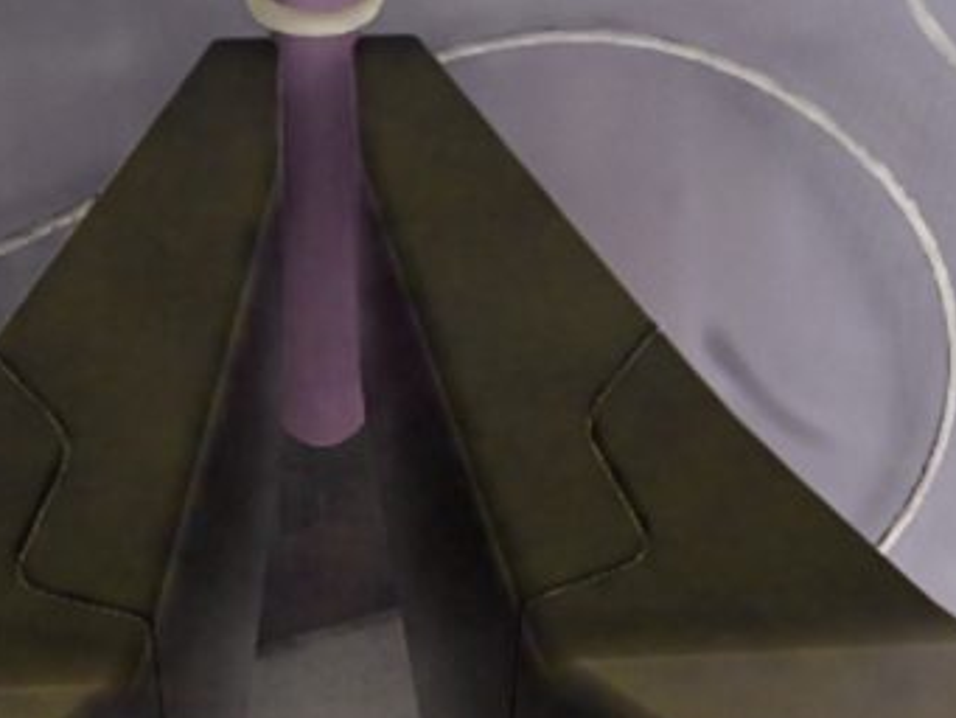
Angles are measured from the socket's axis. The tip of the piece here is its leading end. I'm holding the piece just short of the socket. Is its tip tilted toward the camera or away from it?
Away from the camera.

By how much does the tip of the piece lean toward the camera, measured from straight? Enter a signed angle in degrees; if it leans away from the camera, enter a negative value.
-7°

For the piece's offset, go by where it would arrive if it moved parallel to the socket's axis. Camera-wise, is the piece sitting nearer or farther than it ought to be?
farther

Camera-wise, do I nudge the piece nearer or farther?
nearer

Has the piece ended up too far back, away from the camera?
Yes

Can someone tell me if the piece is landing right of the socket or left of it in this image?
It's landing right of it.
